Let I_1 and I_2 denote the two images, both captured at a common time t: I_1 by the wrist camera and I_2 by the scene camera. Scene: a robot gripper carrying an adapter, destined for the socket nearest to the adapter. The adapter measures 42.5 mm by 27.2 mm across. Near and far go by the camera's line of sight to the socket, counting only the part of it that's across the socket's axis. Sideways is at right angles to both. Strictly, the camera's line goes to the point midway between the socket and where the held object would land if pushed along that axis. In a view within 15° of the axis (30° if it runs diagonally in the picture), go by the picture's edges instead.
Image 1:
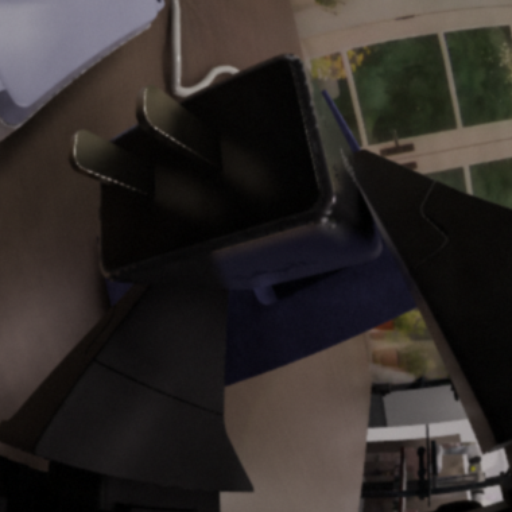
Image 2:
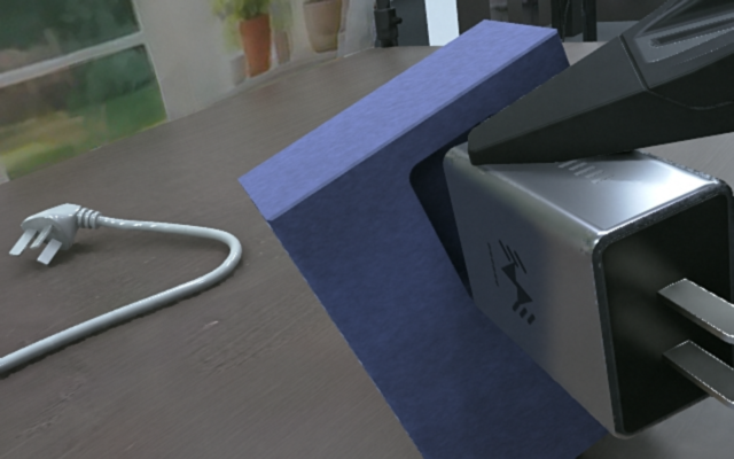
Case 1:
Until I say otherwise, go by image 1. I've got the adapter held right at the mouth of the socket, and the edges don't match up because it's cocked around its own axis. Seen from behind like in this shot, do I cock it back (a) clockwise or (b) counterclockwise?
b
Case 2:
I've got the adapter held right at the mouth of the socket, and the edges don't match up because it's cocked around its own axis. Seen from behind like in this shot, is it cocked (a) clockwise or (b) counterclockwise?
a
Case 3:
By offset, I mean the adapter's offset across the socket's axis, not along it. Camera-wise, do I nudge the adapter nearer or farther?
farther
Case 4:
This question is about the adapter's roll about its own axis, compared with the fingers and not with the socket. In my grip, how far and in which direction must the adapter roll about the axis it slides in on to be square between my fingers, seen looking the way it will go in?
5° counterclockwise
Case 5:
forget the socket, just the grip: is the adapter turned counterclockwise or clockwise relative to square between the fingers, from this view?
clockwise
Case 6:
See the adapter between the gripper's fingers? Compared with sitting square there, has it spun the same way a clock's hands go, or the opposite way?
It has spun the same way as a clock's hands, by 5°.
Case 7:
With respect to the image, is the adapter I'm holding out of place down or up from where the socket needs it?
up
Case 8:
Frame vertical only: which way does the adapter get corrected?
Toward the bottom
